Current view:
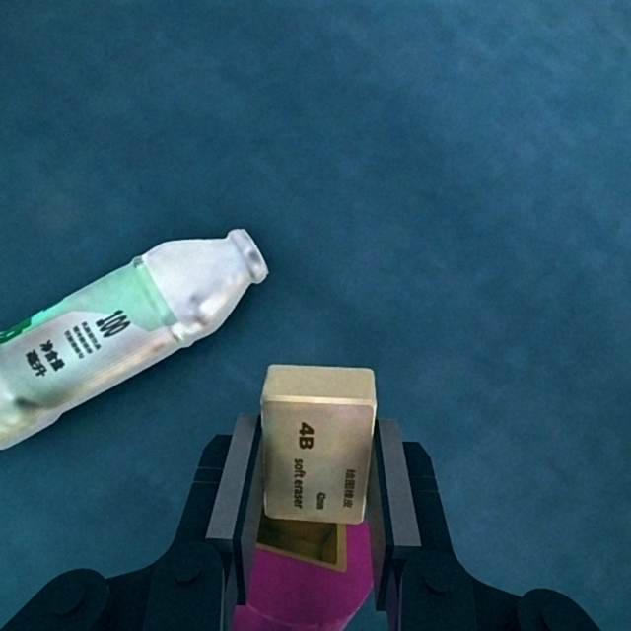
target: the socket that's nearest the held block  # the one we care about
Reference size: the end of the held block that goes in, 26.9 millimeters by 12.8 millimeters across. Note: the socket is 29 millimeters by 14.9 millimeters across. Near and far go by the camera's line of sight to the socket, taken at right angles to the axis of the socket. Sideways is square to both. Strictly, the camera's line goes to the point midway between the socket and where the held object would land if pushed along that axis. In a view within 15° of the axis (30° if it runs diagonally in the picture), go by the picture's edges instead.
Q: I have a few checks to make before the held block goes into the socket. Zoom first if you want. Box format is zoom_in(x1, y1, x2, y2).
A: zoom_in(140, 291, 480, 631)
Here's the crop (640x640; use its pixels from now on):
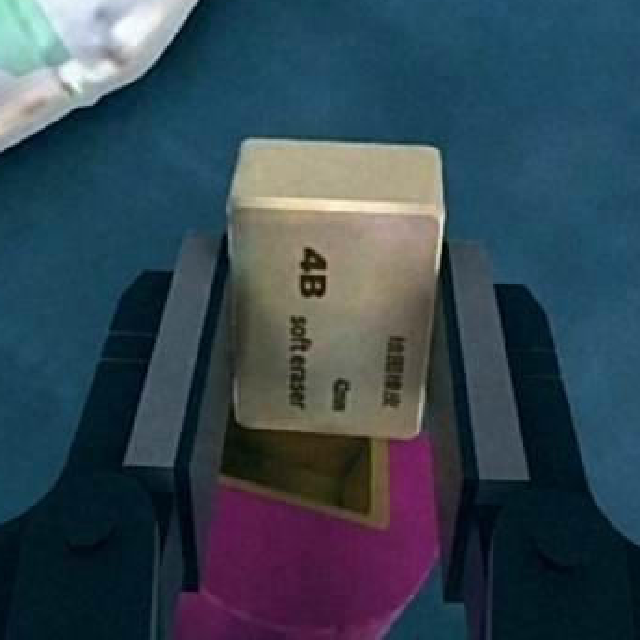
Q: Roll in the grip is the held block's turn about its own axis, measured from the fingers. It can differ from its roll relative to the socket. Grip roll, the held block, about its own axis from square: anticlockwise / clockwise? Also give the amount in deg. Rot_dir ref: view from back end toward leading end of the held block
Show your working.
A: Across its leading end, its midline runs from (242, 396) to (418, 406)
Square in the fingers, that would run from (241, 398) to (418, 404)
So it's rolled about 1° clockwise
So: 1 deg clockwise
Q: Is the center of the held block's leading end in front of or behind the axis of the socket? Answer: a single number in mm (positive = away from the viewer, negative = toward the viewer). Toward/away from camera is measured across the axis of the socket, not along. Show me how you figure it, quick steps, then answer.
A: Leading end at (329, 401), socket at (289, 451)
Gap along the axis ≈ 18.9 mm
Pushed straight in, it lands at (287, 476)
Its miss has a component of 22.0 px toward the viewer
Scale that way ≈ 5.12 px/mm
Offset = 22.0 / 5.12 = 4.3 mm
So: -4.3
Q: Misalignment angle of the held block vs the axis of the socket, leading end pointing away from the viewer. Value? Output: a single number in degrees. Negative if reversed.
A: 9
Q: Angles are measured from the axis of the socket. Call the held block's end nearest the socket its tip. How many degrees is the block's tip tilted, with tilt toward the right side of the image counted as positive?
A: 18°
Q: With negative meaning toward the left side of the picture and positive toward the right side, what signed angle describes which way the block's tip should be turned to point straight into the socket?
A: -18°
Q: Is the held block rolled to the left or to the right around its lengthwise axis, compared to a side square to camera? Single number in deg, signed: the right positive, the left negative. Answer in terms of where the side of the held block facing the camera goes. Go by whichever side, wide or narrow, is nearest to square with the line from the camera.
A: -2
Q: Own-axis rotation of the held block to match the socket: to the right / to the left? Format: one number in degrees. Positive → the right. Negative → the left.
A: 0
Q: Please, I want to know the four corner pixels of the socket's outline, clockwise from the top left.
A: (213, 390), (371, 437), (371, 516), (198, 467)
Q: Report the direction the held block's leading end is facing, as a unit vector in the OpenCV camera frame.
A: [-0.01, 0.86, 0.51]
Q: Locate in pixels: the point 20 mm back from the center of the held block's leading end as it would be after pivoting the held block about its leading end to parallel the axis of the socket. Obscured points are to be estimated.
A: (380, 311)
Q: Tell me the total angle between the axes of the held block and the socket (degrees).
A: 20
